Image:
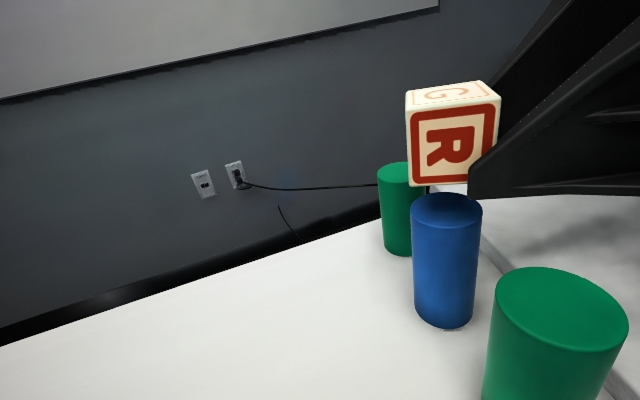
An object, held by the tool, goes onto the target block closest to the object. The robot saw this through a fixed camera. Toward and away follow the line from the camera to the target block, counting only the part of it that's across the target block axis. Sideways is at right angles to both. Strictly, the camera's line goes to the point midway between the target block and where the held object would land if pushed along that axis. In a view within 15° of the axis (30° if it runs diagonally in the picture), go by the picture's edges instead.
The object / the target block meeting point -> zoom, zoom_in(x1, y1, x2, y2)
zoom_in(360, 60, 550, 250)
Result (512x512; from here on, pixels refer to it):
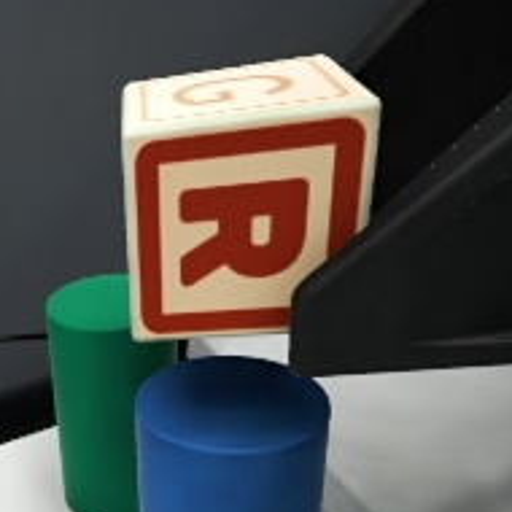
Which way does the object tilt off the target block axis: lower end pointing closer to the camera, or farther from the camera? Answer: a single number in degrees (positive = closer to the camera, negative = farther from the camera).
+0.6
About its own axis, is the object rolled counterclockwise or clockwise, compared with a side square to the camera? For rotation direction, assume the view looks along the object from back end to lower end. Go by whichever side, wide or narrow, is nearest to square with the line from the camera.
Counterclockwise
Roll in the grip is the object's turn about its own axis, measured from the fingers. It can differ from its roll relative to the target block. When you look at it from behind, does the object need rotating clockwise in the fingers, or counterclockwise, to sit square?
counterclockwise
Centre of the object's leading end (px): (229, 293)
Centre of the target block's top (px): (228, 397)
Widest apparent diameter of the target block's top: 197 px
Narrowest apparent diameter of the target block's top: 97 px
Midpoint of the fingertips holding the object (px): (252, 284)
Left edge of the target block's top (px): (134, 395)
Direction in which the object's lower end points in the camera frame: [0.19, 0.86, 0.47]
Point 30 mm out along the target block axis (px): (232, 216)
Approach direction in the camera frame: [0.18, 0.86, 0.48]
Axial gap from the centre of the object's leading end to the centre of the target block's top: 18.2 mm
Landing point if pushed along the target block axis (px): (227, 398)
